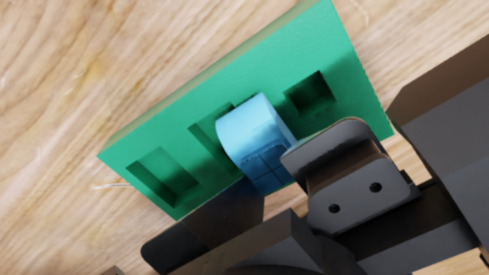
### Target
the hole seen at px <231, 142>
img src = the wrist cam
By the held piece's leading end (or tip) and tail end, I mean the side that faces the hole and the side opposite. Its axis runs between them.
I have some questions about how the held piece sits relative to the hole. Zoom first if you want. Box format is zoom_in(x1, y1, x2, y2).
zoom_in(100, 0, 370, 270)
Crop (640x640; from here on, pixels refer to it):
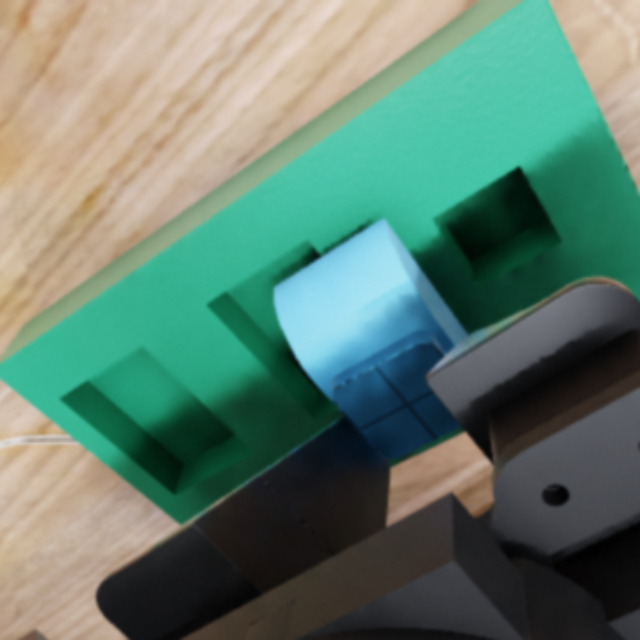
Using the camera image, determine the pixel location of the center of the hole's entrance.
x=312, y=338
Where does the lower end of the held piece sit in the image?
x=382, y=322
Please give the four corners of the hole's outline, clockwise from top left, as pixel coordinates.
x=205, y=304, x=307, y=239, x=411, y=369, x=315, y=420
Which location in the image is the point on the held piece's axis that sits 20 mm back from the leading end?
x=387, y=371
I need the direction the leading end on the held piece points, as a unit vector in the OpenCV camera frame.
[-0.01, -0.55, 0.83]
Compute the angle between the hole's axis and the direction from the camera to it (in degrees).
34.7°
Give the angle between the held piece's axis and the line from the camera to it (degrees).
33.5°
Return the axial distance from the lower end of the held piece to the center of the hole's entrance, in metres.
0.0113 m
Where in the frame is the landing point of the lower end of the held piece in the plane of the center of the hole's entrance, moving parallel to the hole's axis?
x=380, y=299
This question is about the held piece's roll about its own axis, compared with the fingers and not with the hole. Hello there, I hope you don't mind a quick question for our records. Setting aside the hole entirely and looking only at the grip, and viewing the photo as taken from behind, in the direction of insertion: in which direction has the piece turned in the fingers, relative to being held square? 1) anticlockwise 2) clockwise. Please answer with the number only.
2
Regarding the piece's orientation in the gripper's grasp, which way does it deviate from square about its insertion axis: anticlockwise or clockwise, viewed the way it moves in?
Clockwise
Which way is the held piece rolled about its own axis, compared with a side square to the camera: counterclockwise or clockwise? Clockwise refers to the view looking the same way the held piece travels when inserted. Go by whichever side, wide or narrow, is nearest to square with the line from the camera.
Counterclockwise
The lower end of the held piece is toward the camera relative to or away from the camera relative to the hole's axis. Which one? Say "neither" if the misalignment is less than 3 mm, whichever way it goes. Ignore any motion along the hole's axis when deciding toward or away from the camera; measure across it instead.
Toward
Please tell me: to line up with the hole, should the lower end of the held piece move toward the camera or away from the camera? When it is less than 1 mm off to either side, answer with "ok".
Away
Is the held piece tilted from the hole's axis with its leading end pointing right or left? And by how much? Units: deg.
Left, 0.9°
